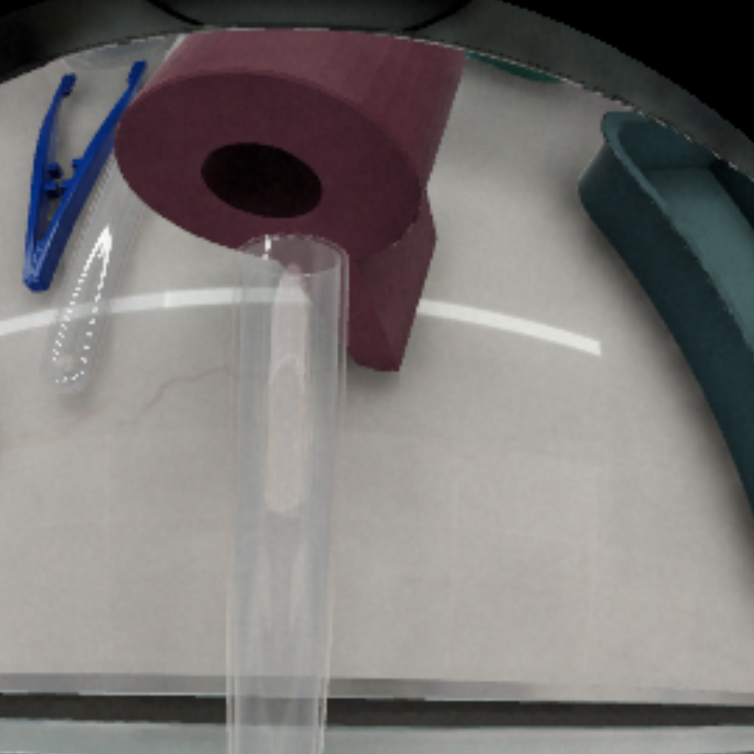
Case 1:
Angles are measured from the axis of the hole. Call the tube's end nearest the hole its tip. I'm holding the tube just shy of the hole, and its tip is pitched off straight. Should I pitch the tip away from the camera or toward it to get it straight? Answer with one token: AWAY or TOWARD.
AWAY
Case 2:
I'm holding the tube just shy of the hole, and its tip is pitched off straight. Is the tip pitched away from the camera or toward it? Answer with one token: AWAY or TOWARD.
TOWARD
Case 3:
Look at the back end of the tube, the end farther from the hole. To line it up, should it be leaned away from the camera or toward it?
Toward it
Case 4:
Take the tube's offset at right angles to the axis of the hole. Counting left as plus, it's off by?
-7.4 mm
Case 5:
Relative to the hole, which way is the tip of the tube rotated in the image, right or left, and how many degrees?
Left, 16.2 degrees
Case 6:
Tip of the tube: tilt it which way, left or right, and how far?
16.2° to the right
